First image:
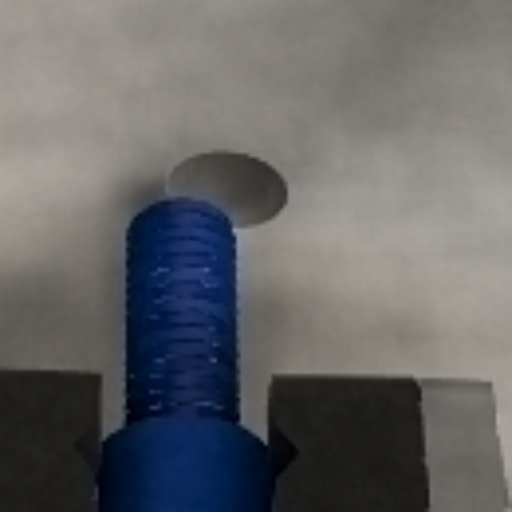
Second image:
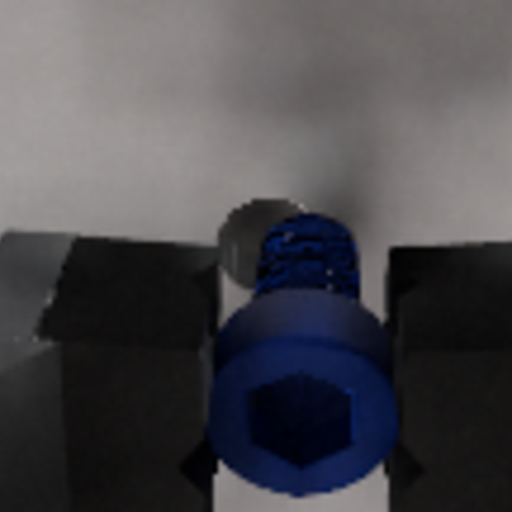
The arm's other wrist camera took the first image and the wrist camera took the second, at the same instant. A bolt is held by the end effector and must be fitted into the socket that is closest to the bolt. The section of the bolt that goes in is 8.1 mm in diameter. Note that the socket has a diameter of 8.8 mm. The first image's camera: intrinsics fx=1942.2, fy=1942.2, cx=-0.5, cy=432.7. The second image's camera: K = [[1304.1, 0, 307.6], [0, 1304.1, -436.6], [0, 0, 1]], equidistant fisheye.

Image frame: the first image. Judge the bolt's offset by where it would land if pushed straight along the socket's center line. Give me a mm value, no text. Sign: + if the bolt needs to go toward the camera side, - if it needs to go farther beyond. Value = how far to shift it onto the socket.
0.8
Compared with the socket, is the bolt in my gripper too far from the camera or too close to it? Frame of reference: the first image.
It's too far from the camera.
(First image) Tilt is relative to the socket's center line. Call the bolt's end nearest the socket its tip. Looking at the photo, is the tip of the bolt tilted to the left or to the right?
To the left.
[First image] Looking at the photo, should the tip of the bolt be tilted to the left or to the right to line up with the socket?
To the right.
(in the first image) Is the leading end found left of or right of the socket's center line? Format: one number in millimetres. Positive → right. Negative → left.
-2.9
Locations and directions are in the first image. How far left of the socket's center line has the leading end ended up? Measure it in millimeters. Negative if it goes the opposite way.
+2.9
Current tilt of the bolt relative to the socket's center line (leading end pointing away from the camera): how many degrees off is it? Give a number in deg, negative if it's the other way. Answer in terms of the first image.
+1
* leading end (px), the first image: (181, 233)
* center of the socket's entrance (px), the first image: (226, 192)
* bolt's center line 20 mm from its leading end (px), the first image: (182, 459)
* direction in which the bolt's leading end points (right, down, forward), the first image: [0.05, -0.84, 0.54]
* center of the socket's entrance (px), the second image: (270, 246)
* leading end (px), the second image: (309, 254)
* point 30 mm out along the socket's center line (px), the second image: (298, 410)
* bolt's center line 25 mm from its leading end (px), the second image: (302, 396)
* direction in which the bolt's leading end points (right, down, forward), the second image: [0.02, 0.13, 0.99]
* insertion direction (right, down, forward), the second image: [-0.09, 0.14, 0.99]
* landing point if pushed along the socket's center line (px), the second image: (305, 238)
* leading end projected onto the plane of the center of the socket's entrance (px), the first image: (186, 195)
